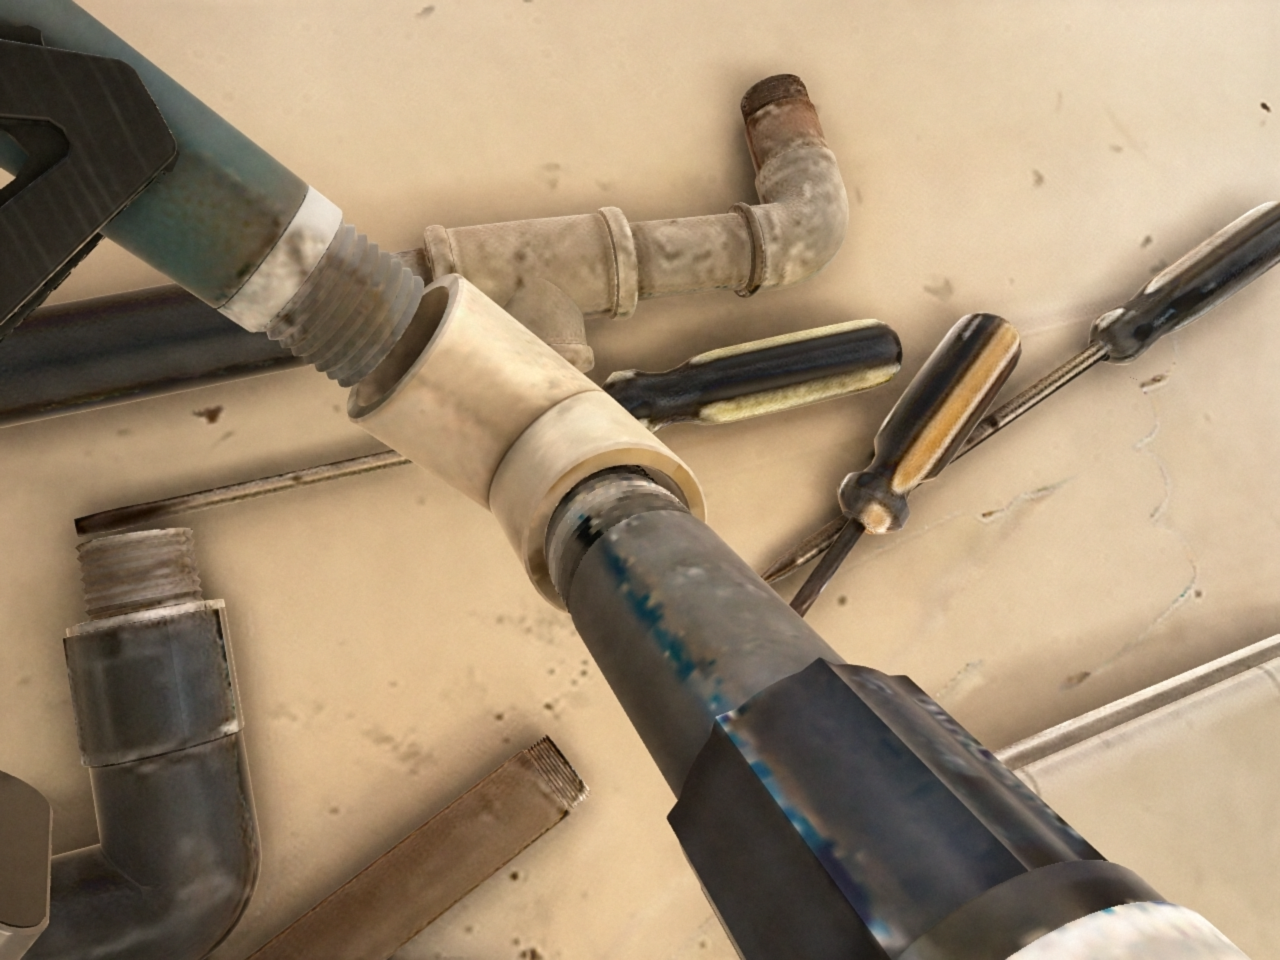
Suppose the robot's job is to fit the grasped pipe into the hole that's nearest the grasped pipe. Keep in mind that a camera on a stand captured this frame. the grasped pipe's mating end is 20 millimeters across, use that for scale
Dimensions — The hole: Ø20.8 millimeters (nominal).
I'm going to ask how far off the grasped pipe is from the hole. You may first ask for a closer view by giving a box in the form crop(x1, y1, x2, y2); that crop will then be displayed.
crop(140, 40, 550, 450)
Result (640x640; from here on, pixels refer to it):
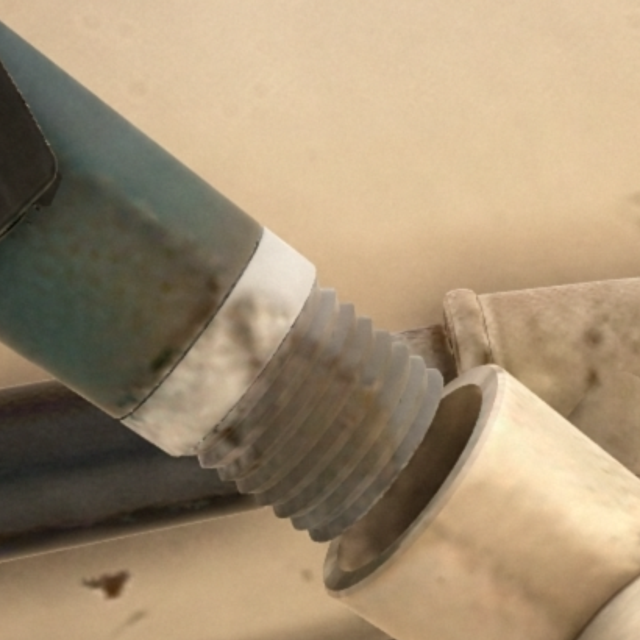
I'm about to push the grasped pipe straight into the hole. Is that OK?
Yes. It's lined up and straight, so guide it straight in.
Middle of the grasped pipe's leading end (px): [377, 456]
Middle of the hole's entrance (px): [408, 476]
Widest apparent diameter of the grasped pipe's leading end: 211 px
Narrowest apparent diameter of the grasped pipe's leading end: 55 px
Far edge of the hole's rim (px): [385, 459]
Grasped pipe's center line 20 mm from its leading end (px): [188, 321]
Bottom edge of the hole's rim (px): [342, 565]
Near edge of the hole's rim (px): [434, 494]
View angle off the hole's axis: 75°
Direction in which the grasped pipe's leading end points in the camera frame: [0.68, 0.51, 0.53]
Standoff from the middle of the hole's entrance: 3.4 mm
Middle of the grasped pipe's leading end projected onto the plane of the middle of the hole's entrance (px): [407, 477]
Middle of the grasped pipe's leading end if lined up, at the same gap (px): [379, 454]
